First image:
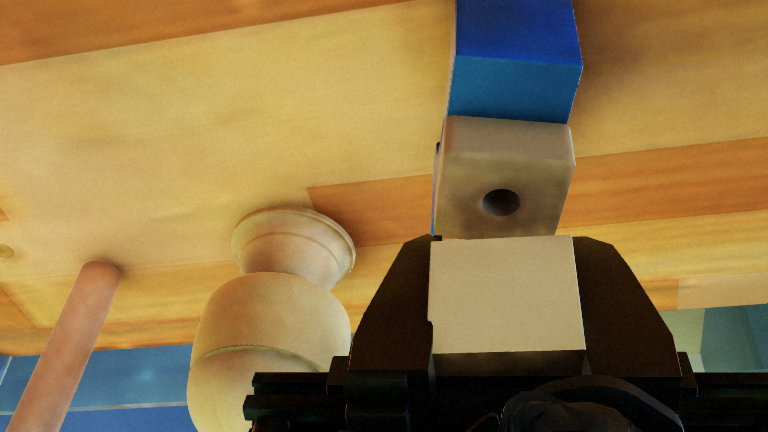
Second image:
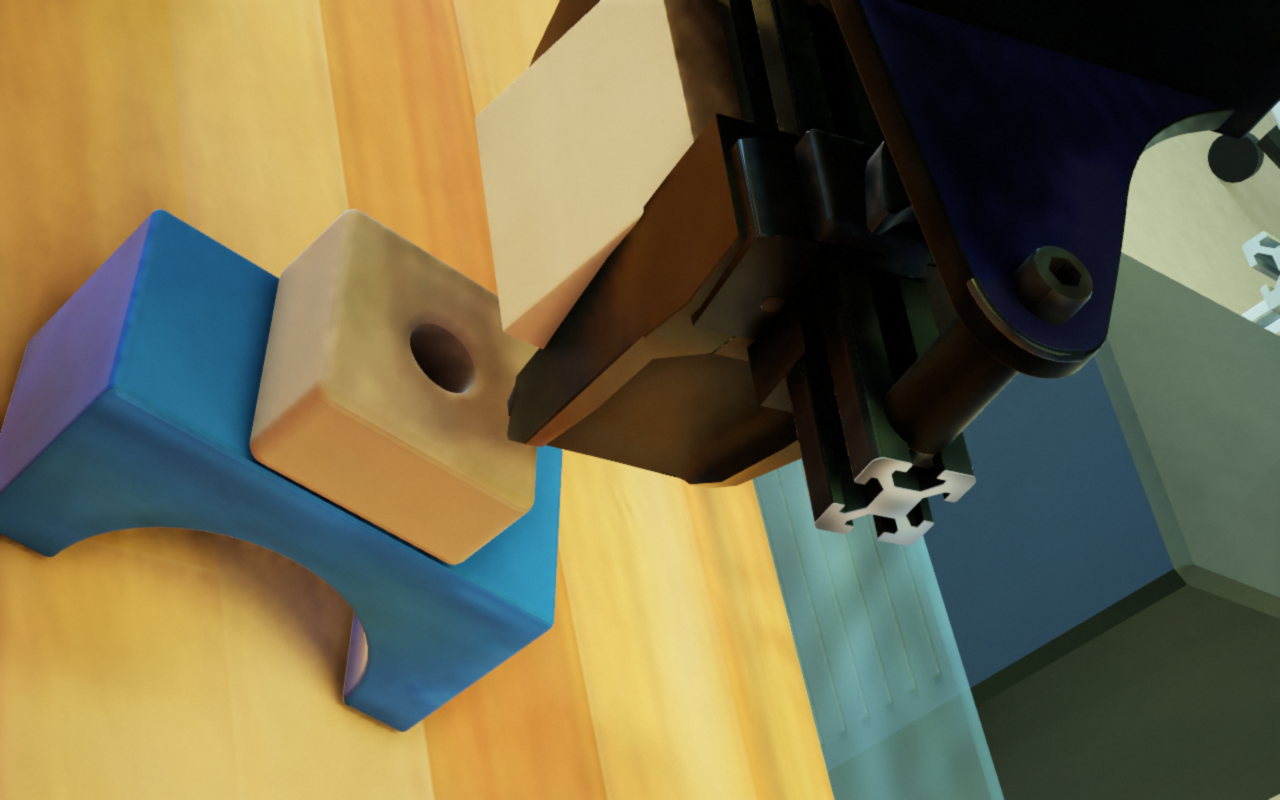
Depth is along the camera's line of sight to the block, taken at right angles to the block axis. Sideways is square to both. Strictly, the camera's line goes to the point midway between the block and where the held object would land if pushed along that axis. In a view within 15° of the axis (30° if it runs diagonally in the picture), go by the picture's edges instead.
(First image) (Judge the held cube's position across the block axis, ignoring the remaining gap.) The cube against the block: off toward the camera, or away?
away

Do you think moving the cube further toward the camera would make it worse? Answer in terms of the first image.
No

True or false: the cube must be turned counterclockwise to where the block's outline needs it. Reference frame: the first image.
False

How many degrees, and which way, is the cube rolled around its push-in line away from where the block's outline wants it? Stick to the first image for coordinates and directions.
11° counterclockwise.

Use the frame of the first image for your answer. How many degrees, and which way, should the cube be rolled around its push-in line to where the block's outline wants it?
11° clockwise.
